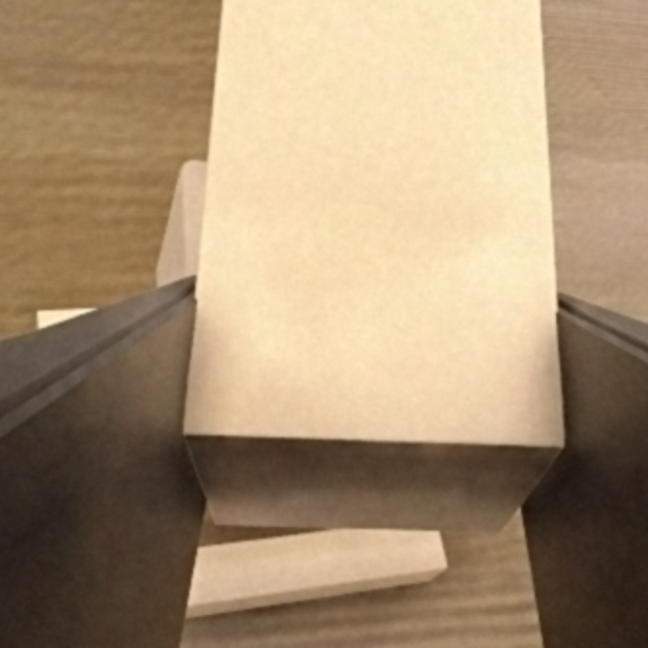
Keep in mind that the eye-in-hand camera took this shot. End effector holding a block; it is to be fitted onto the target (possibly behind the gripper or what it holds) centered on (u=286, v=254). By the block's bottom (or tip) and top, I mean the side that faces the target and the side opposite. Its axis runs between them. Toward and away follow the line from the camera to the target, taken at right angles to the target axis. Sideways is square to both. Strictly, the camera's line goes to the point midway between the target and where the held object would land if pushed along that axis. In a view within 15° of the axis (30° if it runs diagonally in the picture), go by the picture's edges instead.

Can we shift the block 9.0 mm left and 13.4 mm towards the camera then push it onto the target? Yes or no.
No. That move goes the wrong way. Tilt the block's top 11.7 degrees right and 8.9 degrees away from the camera, pivoting on its bottom. Roll it 7.2 degrees counterclockwise, as seen from its top. Shift the block 9.0 mm left and 13.4 mm away from the camera. Then push it straight on.
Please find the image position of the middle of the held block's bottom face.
(365, 258)
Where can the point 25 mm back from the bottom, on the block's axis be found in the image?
(379, 127)
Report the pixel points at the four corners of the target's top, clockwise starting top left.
(180, 155), (370, 172), (395, 355), (189, 350)
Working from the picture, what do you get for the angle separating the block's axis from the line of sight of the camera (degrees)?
28.2 degrees
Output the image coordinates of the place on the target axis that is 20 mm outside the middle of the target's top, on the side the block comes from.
(323, 171)
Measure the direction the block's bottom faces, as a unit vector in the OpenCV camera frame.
[-0.07, 0.39, 0.92]
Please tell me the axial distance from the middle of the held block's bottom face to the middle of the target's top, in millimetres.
26.3 mm
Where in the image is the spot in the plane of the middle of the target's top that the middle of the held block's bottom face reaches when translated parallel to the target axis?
(308, 358)
